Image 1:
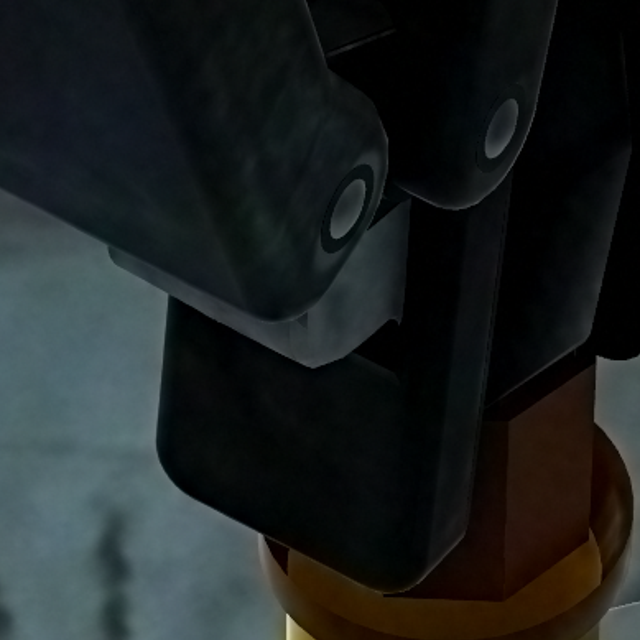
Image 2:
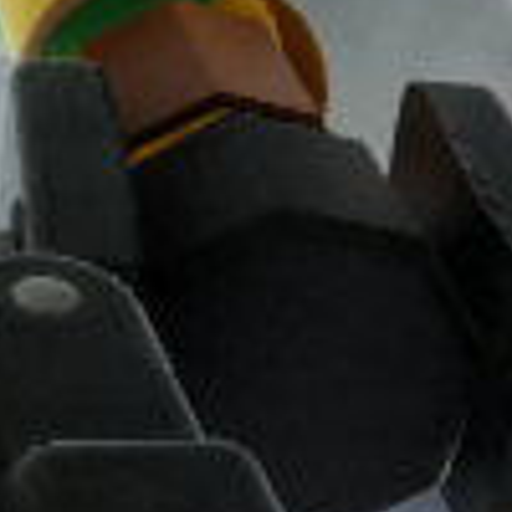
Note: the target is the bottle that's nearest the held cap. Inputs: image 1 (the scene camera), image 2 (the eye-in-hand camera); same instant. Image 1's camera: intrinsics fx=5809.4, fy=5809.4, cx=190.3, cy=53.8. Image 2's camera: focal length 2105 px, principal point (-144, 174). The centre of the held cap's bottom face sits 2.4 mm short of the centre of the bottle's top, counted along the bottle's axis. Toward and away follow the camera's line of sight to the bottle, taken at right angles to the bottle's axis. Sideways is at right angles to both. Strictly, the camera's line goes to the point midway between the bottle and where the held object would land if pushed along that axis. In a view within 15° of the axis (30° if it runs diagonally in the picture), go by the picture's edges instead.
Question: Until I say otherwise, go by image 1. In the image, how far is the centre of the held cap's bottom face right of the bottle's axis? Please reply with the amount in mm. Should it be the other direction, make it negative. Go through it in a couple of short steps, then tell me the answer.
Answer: Leading end at (402, 286), bottle at (449, 314)
Gap along the axis ≈ 2.4 mm
Pushed straight on, it lands at (402, 310)
Its miss has a component of 47.1 px left
Scale that way ≈ 14.38 px/mm
Offset = 47.1 / 14.38 = 3.3 mm
=> -3.3
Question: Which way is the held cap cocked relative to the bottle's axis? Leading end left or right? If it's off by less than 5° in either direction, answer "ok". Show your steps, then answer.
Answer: Leading end at (402, 286)
10 mm back along its center line: (422, 181)
If it were straight, that would be at (403, 181)
The difference has a component of 19.0 px right
At about 14.67 px/mm, that's 19.0 / 14.67 = 1.3 mm
Its tail end leans asin(1.3 / 10) = 7° that way, so its leading end points left
=> left
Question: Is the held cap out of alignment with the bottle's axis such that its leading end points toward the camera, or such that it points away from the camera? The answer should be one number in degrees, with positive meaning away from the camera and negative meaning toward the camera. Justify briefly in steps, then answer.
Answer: If it were straight, the held cap would be seen about 45° from end-on
It's seen about 46° from end-on
Its tail end leans 46 - 45 = 1° away from the camera, so its leading end points toward the camera
=> -1
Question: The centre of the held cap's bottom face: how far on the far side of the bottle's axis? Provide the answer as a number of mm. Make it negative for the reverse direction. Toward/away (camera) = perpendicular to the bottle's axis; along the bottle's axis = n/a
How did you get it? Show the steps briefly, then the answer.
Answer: Image 1: leading end at (402, 286), bottle at (449, 314)
Image 2: leading end at (242, 265), bottle at (222, 217)
Let g be the gap along the axis, d the offset away from image 1's camera, and s the offset to the right in image 1
s ≈ -3.3 mm
In image 1 it looks 1.9 mm out along the axis: 0.71 g + 0.7 d = 1.9
In image 2 it looks -0.2 mm across the axis (right is positive): -1.0 d - 0.05 s = -0.2
Solving: g = 2.3 mm, d = 0.4 mm
=> 0.4
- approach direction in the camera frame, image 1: [0.02, 0.74, 0.67]
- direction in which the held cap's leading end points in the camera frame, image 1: [-0.11, 0.74, 0.67]
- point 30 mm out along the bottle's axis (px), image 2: (327, 439)
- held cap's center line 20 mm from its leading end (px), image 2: (293, 384)
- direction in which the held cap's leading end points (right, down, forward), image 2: [-0.01, -0.37, 0.93]
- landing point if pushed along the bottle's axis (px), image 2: (235, 250)
